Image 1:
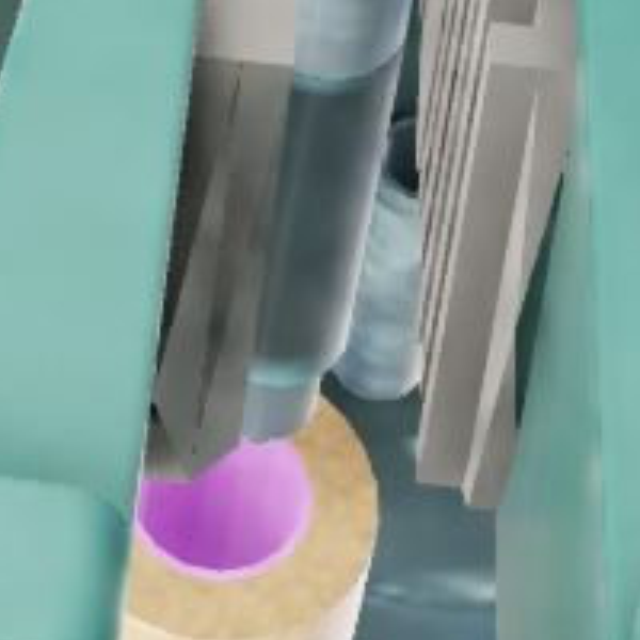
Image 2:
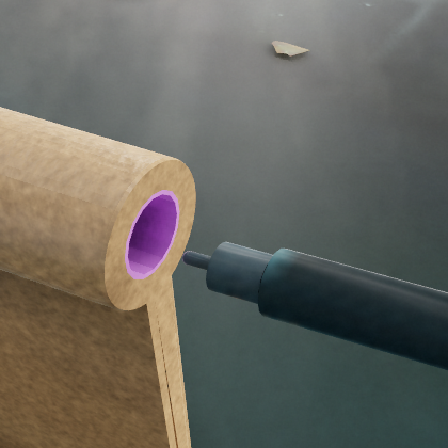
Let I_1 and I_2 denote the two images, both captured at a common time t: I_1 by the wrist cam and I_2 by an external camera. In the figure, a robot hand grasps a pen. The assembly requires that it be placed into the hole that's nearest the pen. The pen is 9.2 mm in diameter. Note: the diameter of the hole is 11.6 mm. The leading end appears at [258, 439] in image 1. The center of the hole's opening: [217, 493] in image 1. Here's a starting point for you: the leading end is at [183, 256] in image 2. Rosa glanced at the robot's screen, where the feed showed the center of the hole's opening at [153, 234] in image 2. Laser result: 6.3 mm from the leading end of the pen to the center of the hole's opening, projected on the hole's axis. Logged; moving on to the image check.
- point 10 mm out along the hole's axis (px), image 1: [231, 410]
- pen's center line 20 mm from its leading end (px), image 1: [286, 268]
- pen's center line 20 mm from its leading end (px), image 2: [315, 293]
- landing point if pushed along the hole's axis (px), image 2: [144, 243]
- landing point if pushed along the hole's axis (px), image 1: [248, 490]
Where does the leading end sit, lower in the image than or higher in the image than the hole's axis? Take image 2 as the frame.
lower
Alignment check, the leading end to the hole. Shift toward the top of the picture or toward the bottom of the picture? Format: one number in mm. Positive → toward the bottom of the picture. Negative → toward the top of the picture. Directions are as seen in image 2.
-1.5
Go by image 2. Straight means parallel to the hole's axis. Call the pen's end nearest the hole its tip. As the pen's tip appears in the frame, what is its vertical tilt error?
Tip tilted down
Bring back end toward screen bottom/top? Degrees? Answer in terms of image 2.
Toward screen bottom, 1.7°
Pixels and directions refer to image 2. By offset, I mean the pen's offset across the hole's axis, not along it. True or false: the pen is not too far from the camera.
True
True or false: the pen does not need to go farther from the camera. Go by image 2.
False
